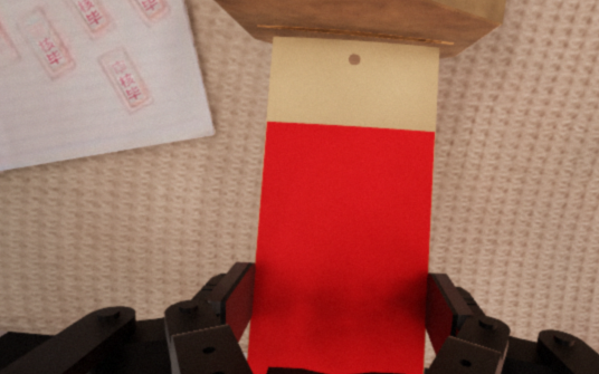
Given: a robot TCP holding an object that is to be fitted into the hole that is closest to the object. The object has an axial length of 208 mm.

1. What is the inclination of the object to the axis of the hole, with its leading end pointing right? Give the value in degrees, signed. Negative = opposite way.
-1

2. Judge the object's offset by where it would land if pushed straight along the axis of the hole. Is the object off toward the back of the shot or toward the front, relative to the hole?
Toward the front

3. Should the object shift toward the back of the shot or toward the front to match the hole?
Toward the back

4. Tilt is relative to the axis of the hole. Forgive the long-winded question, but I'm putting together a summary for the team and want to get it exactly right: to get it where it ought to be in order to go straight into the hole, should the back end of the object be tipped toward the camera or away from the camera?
Away
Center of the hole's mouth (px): [356, 33]
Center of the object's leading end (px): [356, 40]
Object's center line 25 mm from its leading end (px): [353, 99]
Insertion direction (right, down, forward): [0.08, -0.98, -0.17]
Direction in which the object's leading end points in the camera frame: [0.06, -1.00, 0.07]
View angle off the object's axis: 63 deg
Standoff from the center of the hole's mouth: 4 mm
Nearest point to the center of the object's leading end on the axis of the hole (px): [355, 43]
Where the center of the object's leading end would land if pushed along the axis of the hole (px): [357, 30]
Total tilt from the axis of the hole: 14 deg
